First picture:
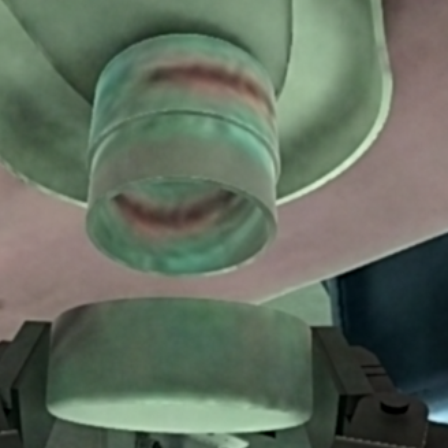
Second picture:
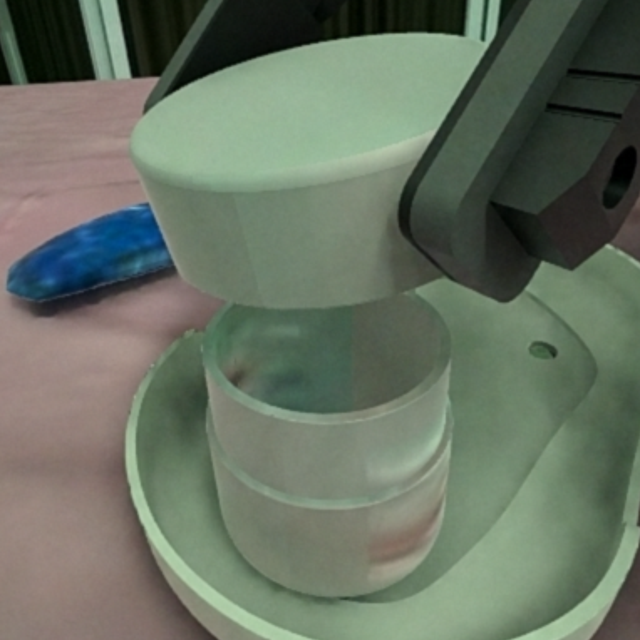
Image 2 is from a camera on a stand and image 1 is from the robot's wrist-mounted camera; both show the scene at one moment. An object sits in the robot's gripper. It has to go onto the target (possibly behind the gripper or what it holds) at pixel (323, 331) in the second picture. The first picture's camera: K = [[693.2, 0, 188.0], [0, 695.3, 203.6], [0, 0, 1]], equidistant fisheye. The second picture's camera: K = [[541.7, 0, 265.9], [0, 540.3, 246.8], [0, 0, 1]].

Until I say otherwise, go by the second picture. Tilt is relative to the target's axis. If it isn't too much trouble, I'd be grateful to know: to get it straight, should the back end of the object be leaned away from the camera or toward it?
Away
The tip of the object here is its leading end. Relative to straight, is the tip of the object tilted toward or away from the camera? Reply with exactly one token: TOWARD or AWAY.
AWAY
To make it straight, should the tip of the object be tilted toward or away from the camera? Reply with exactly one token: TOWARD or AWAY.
TOWARD
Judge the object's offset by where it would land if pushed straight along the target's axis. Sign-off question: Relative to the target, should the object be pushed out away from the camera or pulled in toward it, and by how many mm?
In toward the camera, 0.7 mm
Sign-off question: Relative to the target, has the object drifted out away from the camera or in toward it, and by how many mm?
Out away from the camera, 0.7 mm
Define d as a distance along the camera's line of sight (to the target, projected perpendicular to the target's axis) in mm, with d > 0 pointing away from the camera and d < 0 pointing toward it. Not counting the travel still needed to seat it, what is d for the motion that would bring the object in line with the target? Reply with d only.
-0.7
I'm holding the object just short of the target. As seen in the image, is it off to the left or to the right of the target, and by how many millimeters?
To the right, 1.9 mm
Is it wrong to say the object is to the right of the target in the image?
No
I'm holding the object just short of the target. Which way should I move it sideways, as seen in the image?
Left.
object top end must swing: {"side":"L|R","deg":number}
{"side":"R","deg":7}
